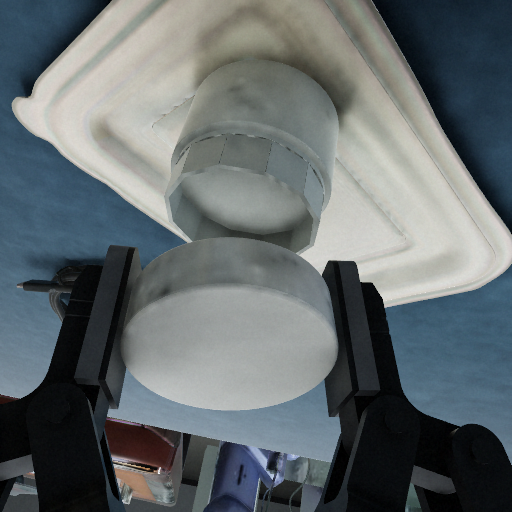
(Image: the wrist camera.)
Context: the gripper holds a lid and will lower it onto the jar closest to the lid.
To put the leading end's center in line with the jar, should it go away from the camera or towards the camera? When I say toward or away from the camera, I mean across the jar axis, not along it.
Towards

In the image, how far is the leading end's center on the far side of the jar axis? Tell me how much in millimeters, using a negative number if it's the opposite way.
1.6

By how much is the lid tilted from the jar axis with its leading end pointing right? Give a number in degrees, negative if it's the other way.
-8

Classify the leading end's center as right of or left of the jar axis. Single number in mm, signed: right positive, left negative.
3.0

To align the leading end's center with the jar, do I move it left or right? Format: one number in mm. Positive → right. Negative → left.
-3.0

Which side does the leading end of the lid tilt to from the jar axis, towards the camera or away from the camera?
Away

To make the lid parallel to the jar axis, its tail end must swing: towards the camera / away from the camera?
Away

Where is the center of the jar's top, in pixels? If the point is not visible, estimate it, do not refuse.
(240, 221)

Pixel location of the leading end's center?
(231, 308)

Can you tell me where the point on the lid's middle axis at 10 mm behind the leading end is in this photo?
(230, 339)

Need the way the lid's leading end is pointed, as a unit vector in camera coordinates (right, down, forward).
[-0.02, -0.70, 0.72]

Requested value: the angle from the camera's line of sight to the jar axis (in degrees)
54

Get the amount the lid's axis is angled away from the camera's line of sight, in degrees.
51

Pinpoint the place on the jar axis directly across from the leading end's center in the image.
(221, 303)

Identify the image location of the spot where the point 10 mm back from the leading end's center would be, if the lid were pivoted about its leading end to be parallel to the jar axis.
(224, 342)

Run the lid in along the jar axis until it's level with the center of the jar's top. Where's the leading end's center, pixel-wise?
(249, 226)
